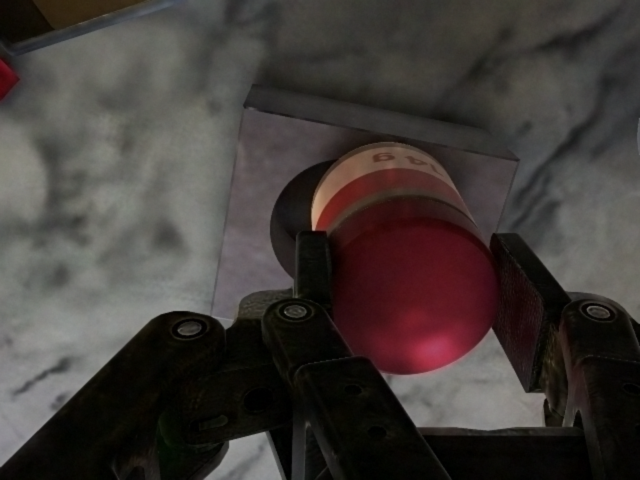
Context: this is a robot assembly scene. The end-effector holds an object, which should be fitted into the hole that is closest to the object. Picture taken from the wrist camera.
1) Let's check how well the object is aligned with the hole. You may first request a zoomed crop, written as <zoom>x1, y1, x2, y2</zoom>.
<zoom>220, 20, 600, 400</zoom>
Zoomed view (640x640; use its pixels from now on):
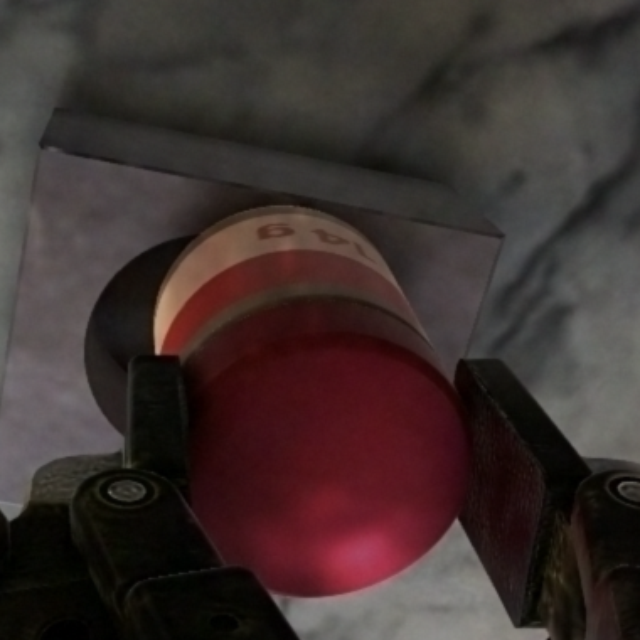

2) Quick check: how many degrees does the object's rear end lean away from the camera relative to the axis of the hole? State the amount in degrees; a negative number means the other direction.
+5.7

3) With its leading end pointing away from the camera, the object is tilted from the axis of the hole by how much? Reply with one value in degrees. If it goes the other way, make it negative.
-5.7

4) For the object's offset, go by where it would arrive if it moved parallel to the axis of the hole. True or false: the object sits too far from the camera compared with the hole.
False

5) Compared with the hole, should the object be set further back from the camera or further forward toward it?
Further back
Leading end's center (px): (274, 316)
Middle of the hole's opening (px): (207, 354)
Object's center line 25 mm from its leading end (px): (293, 382)
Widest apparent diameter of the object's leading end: 238 px
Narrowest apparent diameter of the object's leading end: 213 px
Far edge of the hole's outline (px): (233, 462)
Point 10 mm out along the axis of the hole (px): (210, 374)
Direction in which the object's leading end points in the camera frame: [-0.04, -0.46, 0.89]
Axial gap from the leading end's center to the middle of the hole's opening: 2.9 mm
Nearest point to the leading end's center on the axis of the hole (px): (208, 360)
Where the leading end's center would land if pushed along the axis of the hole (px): (272, 311)
